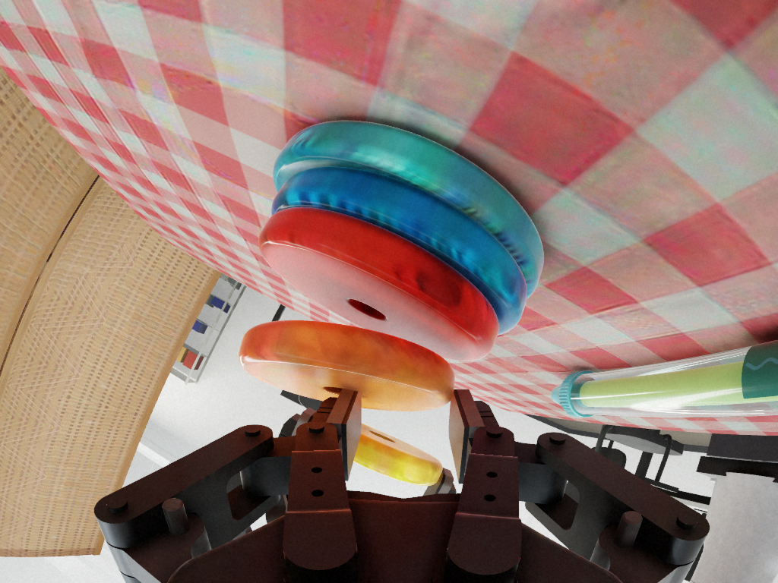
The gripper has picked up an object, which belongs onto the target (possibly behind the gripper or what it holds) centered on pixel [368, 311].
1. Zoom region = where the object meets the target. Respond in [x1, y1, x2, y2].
[180, 190, 560, 570]
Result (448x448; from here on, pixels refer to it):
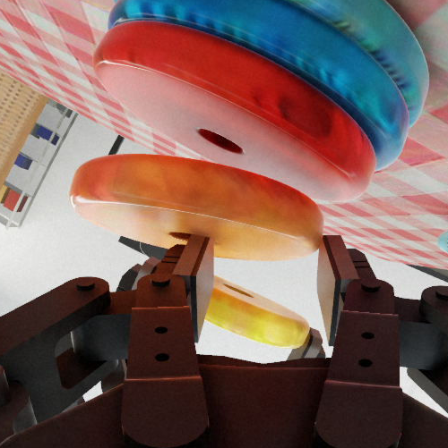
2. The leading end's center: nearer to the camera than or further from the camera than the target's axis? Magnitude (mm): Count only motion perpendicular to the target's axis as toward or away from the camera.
Further, 13.9 mm
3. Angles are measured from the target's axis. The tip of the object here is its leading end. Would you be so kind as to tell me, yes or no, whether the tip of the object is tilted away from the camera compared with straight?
Yes
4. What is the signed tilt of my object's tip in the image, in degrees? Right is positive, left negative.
-15°
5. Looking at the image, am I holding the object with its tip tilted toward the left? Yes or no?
Yes
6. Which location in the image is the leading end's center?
(199, 197)
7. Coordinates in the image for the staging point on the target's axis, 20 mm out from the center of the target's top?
(195, 198)
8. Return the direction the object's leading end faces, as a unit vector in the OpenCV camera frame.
[0.14, -0.89, 0.42]
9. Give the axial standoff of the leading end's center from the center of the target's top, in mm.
18.2 mm
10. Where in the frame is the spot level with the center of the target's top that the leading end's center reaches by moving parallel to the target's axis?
(221, 151)
